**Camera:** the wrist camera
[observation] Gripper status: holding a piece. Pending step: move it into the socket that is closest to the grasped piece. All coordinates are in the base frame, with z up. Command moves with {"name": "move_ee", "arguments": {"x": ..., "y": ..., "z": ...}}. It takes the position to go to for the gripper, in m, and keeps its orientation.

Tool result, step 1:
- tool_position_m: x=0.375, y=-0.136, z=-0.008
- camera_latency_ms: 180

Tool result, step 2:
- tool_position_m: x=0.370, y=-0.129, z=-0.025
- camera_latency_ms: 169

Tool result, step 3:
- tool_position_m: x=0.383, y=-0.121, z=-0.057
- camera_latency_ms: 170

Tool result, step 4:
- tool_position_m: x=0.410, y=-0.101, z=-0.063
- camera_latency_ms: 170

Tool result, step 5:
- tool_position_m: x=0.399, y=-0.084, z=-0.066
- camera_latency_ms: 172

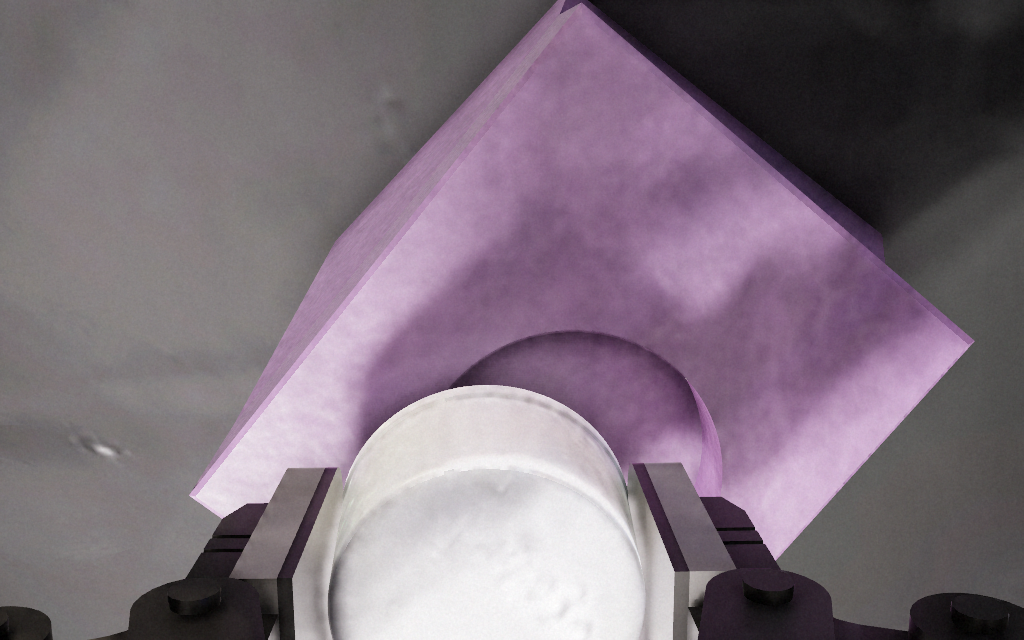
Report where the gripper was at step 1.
x=0.375, y=-0.136, z=-0.008

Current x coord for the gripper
0.399
